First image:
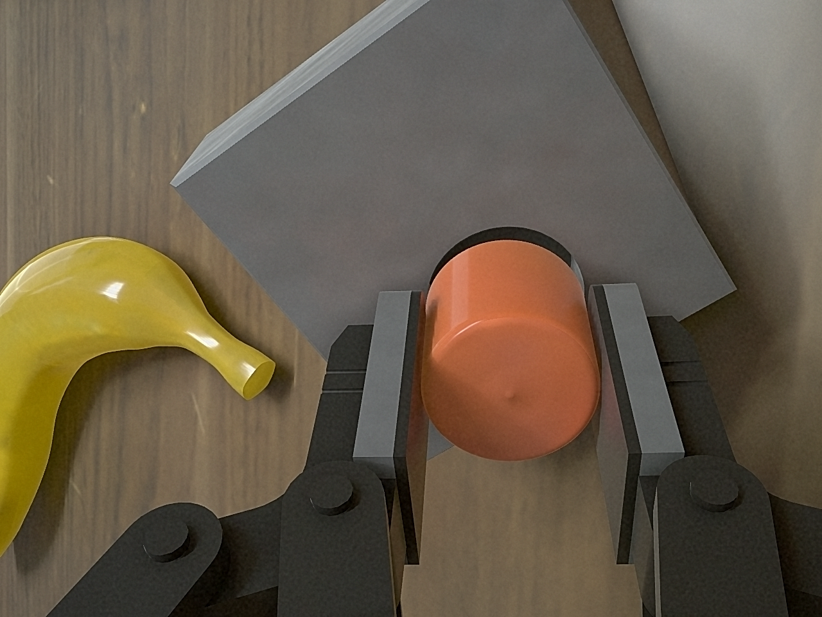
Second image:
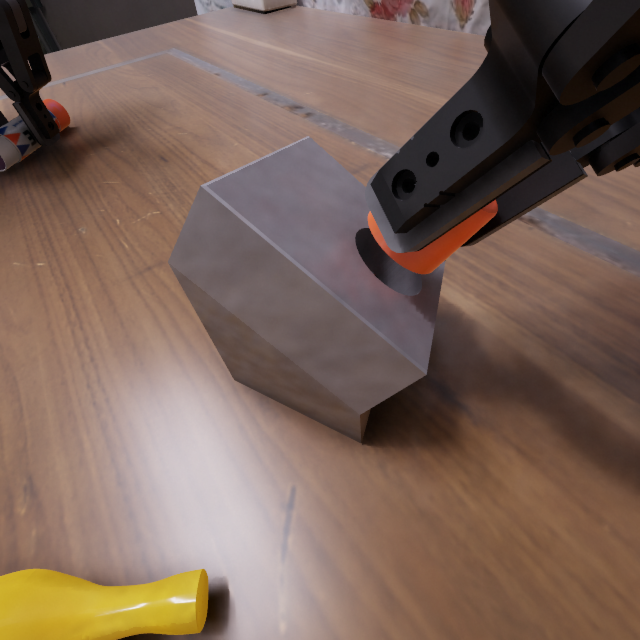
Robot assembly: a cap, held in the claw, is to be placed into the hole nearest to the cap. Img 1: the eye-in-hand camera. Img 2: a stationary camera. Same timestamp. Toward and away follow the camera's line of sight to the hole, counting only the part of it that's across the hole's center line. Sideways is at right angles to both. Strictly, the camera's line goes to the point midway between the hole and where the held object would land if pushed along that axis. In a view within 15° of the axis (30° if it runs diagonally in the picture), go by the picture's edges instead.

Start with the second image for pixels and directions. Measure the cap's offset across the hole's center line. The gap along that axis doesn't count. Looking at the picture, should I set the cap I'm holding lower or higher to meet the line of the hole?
lower
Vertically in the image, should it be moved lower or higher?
Lower
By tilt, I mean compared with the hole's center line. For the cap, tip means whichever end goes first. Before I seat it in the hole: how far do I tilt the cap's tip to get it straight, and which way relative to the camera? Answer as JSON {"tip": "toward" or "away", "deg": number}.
{"tip": "toward", "deg": 3}
